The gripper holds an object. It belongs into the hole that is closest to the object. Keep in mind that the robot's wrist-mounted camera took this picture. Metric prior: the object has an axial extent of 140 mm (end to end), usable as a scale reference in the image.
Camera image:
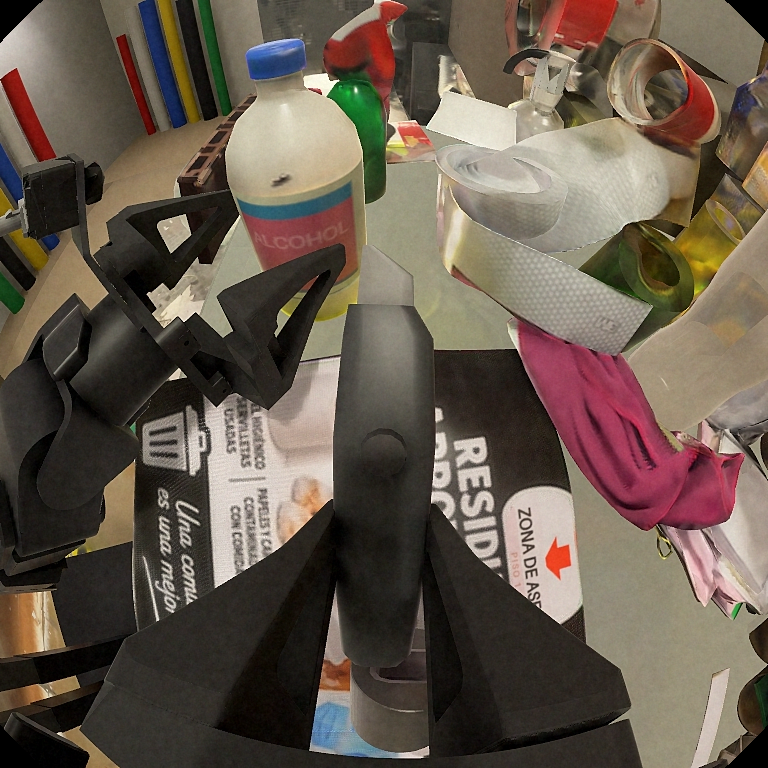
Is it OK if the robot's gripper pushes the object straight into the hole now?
Not yet. Move the object 13.1 mm right and 4.5 mm to the far side. Then push it straight in.
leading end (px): (375, 657)
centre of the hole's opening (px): (409, 665)
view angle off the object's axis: 38 degrees
